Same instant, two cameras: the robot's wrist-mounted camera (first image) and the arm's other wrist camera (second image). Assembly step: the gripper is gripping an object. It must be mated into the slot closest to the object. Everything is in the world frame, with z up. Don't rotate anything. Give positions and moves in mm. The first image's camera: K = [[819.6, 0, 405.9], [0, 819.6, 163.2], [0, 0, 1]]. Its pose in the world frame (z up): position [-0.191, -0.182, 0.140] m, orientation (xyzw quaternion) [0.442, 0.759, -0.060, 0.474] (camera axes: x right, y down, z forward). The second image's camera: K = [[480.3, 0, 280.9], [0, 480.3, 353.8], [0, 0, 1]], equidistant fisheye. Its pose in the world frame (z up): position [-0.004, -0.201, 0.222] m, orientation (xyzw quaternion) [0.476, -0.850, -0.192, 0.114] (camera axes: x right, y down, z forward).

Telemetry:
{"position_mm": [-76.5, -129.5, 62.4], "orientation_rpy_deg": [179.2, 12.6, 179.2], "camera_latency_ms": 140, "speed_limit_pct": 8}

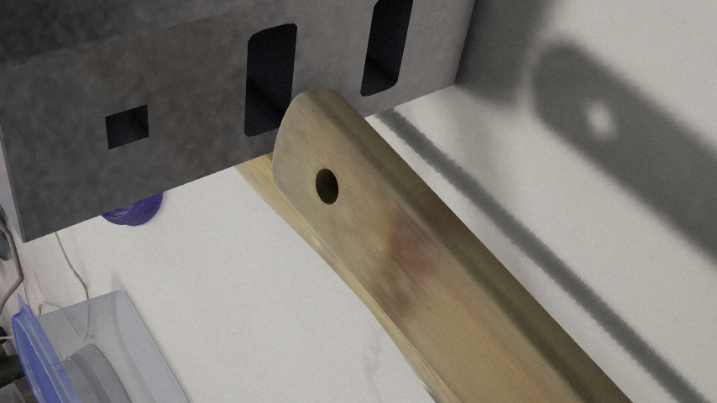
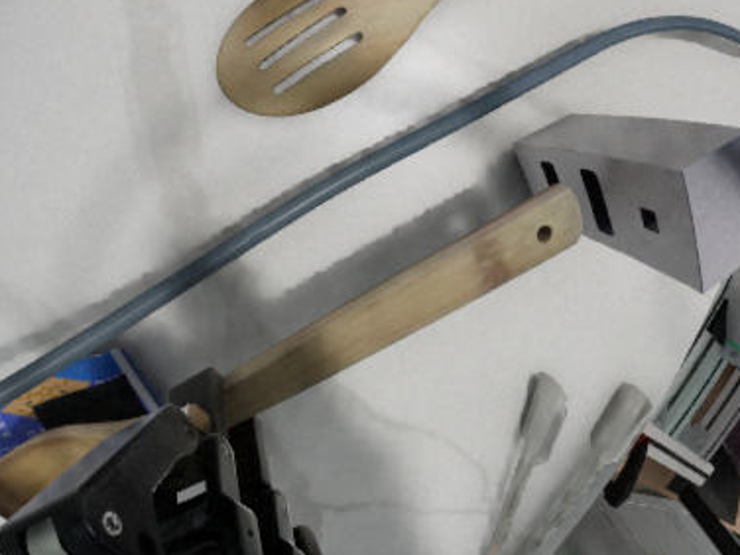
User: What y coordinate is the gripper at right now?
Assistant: -129.5 mm
